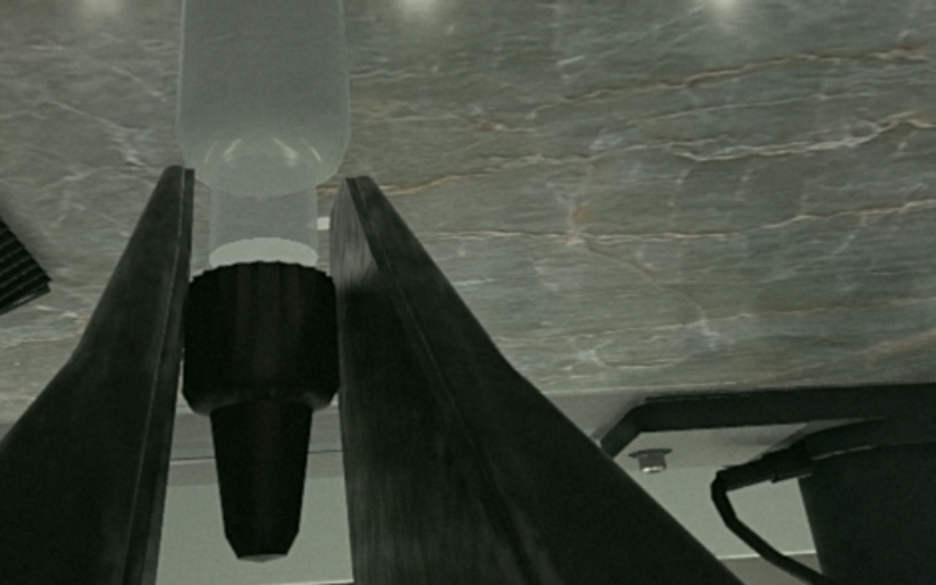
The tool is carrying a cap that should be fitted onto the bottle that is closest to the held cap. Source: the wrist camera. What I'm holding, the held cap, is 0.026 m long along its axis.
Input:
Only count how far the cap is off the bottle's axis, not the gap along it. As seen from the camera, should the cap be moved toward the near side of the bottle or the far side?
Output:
far

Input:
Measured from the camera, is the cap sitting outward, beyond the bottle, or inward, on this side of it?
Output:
Inward

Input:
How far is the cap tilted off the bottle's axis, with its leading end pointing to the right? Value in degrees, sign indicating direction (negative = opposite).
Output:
0

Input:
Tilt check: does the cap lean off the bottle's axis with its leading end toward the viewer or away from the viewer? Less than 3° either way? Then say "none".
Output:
none
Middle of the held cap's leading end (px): x=261, y=286
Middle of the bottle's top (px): x=263, y=259
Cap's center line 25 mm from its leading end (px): x=262, y=551
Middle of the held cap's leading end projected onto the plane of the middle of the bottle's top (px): x=261, y=247
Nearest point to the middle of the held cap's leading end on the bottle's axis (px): x=263, y=297
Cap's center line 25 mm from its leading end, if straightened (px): x=259, y=551
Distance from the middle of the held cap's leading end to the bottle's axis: 3.2 mm
